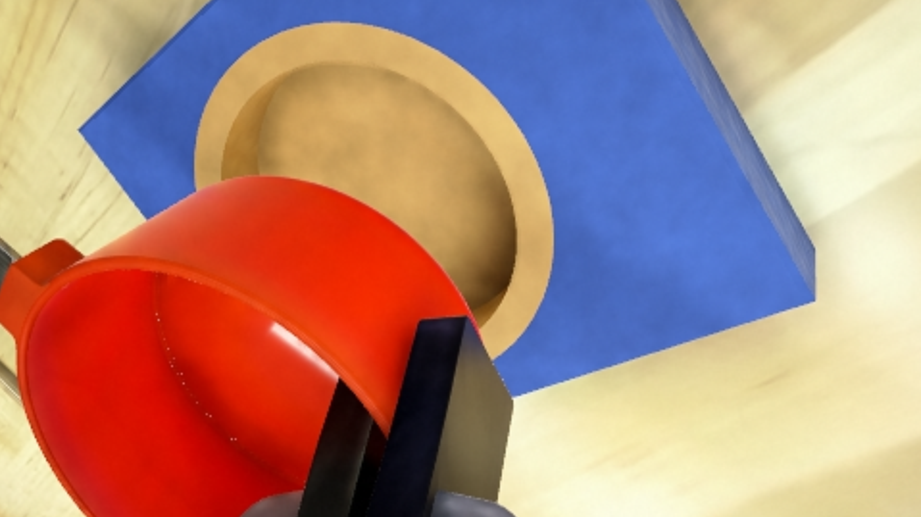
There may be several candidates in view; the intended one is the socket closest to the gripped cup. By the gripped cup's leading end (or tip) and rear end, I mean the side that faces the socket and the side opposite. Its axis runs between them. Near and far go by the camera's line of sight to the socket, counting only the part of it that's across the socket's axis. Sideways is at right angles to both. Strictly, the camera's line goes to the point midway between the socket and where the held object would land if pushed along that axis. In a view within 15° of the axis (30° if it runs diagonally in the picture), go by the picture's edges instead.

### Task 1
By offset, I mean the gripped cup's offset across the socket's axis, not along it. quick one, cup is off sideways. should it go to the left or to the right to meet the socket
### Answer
to the left
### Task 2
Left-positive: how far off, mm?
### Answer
-10 mm
